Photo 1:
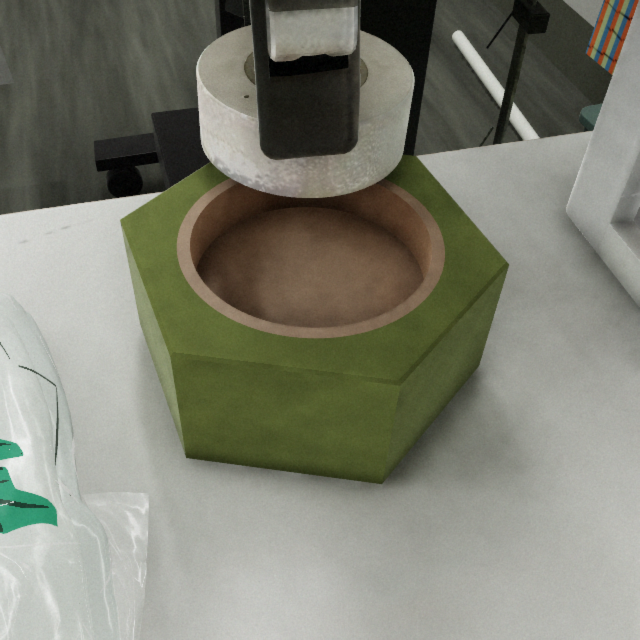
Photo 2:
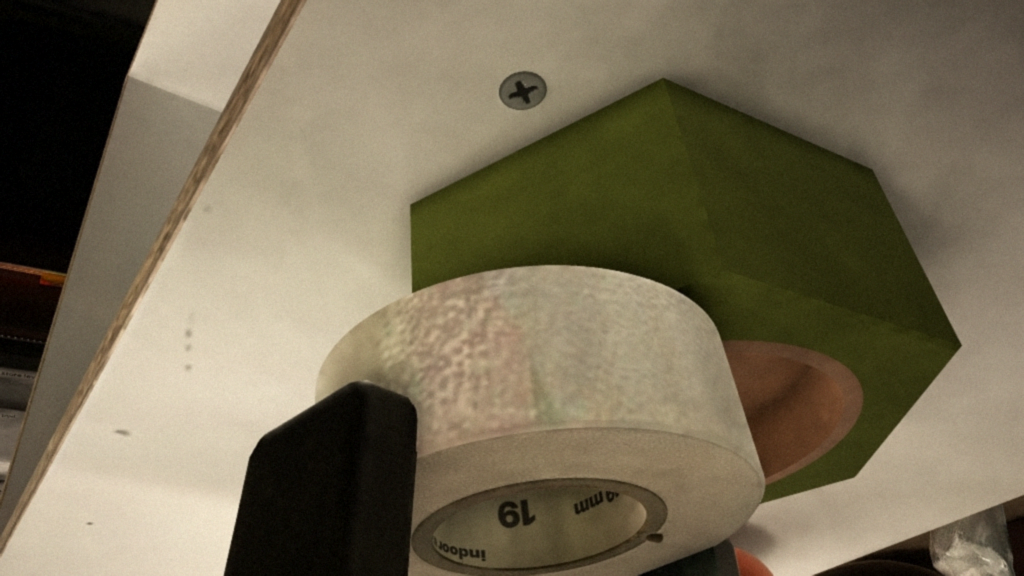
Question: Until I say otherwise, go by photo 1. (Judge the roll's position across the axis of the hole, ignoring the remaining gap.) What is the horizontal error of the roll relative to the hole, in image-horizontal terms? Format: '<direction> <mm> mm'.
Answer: left 3 mm

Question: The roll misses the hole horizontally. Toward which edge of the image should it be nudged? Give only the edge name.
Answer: right

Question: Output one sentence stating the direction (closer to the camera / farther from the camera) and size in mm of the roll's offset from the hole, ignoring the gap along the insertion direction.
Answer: The roll is 38 mm farther from the camera.

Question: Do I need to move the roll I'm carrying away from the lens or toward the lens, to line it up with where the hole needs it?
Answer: I need to move it toward the lens.

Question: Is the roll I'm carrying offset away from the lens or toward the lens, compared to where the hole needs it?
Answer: It's offset away from the lens.
